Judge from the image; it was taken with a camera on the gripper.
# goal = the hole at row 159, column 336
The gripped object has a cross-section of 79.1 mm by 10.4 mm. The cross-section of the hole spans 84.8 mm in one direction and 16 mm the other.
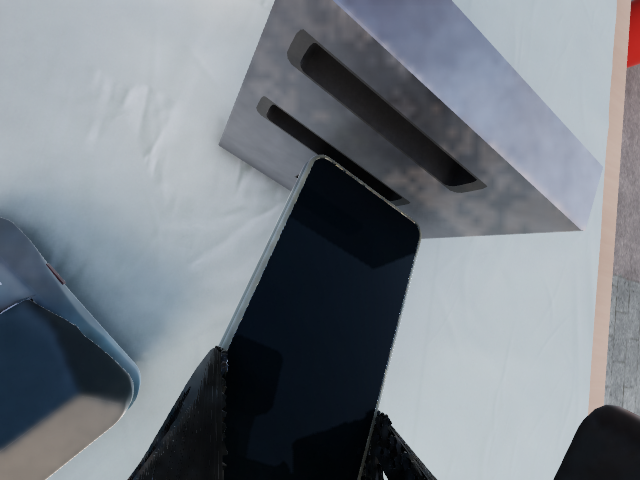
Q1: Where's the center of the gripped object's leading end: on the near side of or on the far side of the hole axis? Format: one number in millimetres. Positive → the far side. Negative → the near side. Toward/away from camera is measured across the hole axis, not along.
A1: 6
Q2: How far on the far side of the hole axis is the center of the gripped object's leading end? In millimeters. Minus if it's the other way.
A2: 6
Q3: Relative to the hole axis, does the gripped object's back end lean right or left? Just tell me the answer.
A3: right
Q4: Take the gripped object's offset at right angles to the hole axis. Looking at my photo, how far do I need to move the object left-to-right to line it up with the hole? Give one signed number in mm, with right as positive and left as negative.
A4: -24 mm
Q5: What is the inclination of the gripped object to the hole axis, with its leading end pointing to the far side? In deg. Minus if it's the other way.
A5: 11
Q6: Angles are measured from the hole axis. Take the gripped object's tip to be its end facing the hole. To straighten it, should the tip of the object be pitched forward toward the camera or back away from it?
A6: The tip should be pitched forward toward the camera.
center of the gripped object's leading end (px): (370, 192)
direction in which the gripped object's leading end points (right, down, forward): [0.34, -0.85, 0.40]
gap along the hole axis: 6 mm
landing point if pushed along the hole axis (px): (374, 183)
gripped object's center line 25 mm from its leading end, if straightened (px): (351, 232)
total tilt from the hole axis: 11 deg
